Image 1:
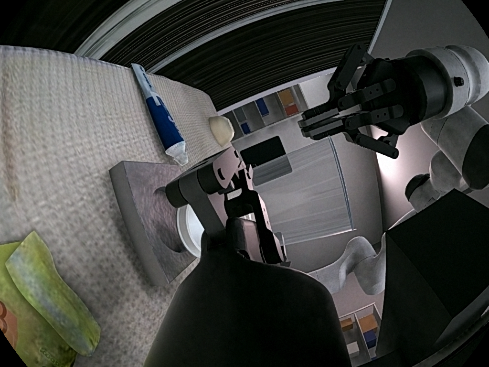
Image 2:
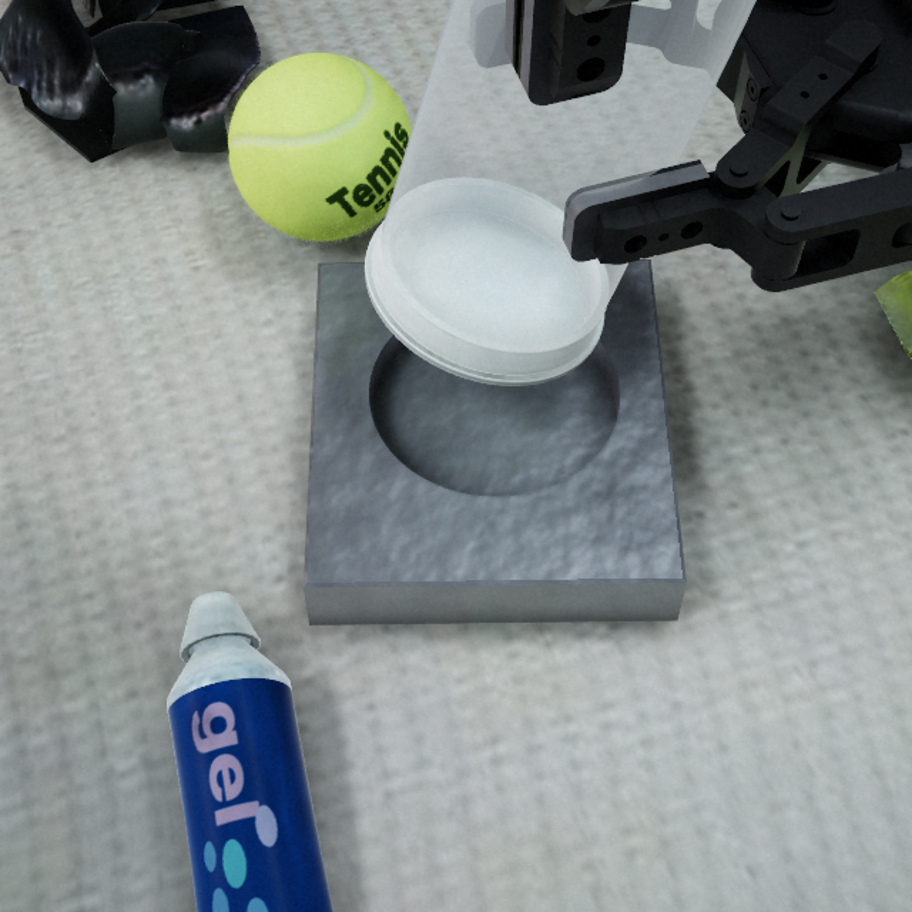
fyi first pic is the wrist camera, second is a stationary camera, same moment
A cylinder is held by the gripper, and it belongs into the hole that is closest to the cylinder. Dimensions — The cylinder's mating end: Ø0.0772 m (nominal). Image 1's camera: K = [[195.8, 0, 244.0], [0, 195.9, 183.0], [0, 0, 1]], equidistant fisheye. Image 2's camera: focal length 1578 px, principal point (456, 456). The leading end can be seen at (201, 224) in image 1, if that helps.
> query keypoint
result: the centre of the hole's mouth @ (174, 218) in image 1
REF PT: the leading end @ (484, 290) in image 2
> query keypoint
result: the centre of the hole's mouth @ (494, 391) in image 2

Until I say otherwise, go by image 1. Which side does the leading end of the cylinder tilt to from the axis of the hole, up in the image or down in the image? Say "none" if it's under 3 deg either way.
Up
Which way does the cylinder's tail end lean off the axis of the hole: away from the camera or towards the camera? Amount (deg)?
Towards, 15 deg
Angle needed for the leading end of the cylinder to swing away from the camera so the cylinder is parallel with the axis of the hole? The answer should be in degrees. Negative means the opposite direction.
-15
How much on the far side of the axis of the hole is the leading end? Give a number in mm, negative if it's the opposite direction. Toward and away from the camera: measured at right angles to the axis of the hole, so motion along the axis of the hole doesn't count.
+4.1
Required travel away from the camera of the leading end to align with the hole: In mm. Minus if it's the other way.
-4.1
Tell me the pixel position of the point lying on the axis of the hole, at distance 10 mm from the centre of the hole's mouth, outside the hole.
(181, 216)
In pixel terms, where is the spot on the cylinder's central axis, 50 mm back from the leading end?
(239, 216)
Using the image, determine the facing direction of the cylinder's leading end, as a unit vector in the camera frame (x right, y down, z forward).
[-0.85, 0.28, 0.45]
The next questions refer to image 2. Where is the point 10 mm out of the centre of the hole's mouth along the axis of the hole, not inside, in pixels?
(495, 372)
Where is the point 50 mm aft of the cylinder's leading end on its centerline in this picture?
(533, 173)
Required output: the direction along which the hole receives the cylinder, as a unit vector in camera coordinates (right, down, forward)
[0.00, 0.56, 0.83]
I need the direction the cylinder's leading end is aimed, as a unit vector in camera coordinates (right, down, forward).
[-0.26, 0.60, 0.76]
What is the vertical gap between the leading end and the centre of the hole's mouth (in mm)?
29.8 mm
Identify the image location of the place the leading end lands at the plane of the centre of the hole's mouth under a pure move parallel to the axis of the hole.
(483, 349)
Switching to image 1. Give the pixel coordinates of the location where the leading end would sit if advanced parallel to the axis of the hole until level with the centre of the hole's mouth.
(181, 231)
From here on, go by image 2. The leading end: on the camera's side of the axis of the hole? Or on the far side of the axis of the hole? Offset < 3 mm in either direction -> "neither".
Far side
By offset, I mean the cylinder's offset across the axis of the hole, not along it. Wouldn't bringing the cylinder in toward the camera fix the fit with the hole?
Yes
